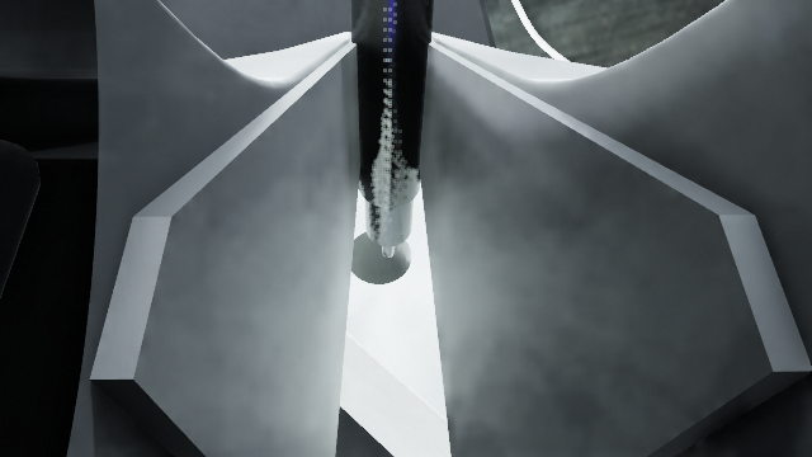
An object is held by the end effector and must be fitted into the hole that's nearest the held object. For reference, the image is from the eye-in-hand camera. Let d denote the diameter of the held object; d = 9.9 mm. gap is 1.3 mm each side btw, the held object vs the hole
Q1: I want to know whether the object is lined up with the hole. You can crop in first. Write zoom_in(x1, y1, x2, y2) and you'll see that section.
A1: zoom_in(250, 140, 530, 420)
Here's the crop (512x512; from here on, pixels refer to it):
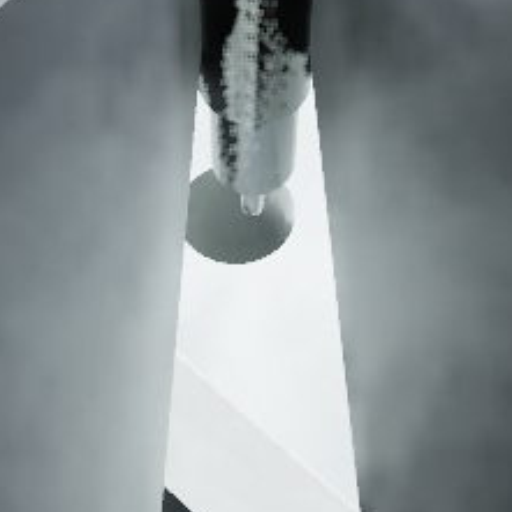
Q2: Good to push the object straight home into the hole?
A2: Not yet. Shift the object 1.7 mm to the left and 3.3 mm further from the camera. Then push it straight in.
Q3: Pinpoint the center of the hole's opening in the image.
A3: (236, 212)
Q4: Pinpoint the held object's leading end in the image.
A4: (252, 209)
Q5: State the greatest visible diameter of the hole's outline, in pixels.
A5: 119 px
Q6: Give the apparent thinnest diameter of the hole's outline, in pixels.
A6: 100 px
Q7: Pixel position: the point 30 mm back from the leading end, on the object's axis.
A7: (256, 19)
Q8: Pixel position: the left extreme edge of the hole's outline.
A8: (176, 213)
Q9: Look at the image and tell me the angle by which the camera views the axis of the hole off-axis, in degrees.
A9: 32°
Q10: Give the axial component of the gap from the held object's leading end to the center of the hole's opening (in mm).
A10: 5.9 mm
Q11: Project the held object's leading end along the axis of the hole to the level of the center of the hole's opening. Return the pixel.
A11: (252, 239)
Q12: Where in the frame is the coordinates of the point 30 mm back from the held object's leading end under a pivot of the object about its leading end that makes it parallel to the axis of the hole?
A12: (250, 11)
